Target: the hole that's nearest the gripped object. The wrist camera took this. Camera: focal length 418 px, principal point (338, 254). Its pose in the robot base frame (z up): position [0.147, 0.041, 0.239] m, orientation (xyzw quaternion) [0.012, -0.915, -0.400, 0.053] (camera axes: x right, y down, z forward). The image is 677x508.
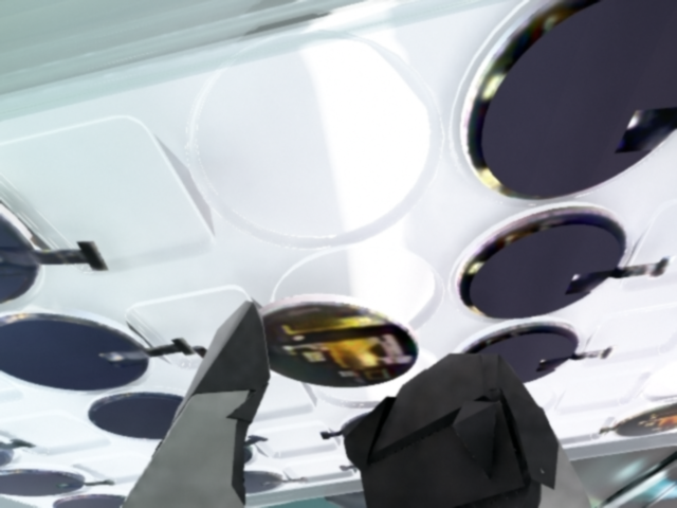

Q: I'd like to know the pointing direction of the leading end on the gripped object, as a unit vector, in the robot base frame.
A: [-0.17, -0.05, -0.98]
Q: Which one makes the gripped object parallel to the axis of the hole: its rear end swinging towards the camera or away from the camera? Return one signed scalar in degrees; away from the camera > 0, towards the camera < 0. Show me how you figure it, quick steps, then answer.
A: Leading end at (331, 342)
10 mm back along its center line: (328, 377)
If it were straight, that would be at (334, 376)
The difference has a component of 0.5 px away from the camera
At about 1.82 px/mm, that's 0.5 / 1.82 = 0.3 mm
Its rear end leans asin(0.3 / 10) = 2° that way, so its leading end points towards the camera
=> -2
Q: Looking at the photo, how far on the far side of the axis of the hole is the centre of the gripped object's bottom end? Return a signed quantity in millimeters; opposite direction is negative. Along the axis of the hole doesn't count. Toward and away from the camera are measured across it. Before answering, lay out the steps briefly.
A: Leading end at (331, 342), hole at (356, 306)
Gap along the axis ≈ 11.4 mm
Pushed straight in, it lands at (328, 307)
Its miss has a component of 2.5 px towards the camera
Scale that way ≈ 2.01 px/mm
Offset = 2.5 / 2.01 = 1.2 mm
=> -1.2
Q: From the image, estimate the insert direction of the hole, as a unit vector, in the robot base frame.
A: [0.00, 0.00, -1.00]
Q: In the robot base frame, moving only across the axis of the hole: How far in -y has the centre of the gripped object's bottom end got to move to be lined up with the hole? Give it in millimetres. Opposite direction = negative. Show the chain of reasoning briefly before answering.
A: Move right ≈ 8.0 mm, along [-0.99, -0.14, 0.00]
Move away from the camera ≈ 1.3 mm, along [-0.14, 0.99, 0.00]
y: 8.0 × -0.14 + 1.3 × 0.99 = 0.2 mm
=> -0.2
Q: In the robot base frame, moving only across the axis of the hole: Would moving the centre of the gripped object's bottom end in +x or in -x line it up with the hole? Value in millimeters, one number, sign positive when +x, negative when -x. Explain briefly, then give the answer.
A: Move right ≈ 8.0 mm, along [-0.99, -0.14, 0.00]
Move away from the camera ≈ 1.3 mm, along [-0.14, 0.99, 0.00]
x: 8.0 × -0.99 + 1.3 × -0.14 = -8.1 mm
=> -8.1
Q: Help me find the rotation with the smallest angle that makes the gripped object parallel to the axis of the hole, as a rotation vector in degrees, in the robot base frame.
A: [3, -10, 0]
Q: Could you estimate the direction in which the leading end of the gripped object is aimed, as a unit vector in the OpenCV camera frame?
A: [0.08, -0.76, 0.65]
